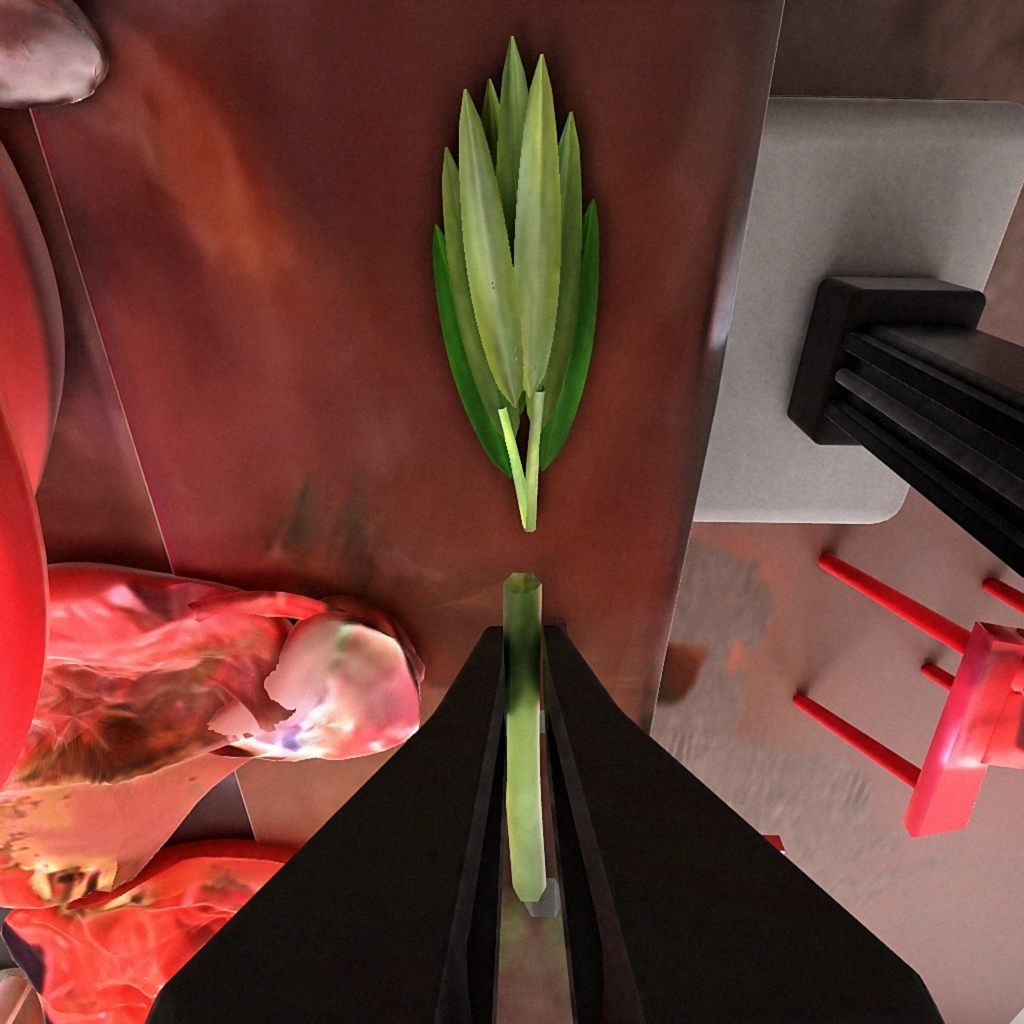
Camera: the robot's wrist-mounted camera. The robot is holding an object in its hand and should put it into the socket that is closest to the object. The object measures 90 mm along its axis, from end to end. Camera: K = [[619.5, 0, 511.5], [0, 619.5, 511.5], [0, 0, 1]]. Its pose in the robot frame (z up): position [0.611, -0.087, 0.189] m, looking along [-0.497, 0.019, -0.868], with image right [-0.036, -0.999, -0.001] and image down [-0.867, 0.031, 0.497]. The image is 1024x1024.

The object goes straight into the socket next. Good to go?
No. Move the object 3.3 mm right and 1.6 mm away from the camera. Then guide it straight in.
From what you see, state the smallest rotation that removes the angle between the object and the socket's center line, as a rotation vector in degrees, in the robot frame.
[0, 1, 0]
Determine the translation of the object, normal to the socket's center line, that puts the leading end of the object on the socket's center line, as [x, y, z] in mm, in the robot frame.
[0.0, -3.3, -1.6]
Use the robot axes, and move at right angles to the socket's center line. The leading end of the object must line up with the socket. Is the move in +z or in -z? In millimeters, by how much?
-z, 1.6 mm
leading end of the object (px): [529, 886]
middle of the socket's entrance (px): [543, 897]
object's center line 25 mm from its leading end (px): [527, 822]
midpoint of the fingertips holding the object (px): [523, 650]
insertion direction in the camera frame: [0.04, 0.87, 0.50]
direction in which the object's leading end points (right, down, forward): [0.03, 0.86, 0.51]
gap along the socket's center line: 7.6 mm
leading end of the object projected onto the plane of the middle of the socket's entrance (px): [530, 904]
